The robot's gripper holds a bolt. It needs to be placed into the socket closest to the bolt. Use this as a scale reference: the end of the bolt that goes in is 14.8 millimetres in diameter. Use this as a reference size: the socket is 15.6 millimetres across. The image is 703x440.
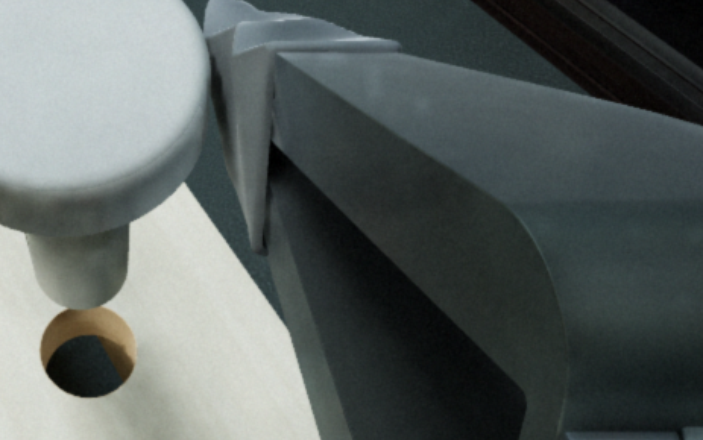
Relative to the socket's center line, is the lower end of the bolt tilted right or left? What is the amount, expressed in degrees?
right, 1°
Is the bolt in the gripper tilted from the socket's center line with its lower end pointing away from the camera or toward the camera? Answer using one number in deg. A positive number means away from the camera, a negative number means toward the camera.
+3
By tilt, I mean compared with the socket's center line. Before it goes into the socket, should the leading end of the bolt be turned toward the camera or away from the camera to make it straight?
toward
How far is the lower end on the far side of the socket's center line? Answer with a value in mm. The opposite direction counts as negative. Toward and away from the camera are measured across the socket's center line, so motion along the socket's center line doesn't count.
+6
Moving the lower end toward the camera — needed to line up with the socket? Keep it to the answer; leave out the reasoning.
yes
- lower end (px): (81, 265)
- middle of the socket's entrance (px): (88, 349)
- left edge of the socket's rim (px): (39, 352)
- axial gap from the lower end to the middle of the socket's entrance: 18 mm
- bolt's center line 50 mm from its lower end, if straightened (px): (66, 64)
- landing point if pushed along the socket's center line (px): (84, 315)
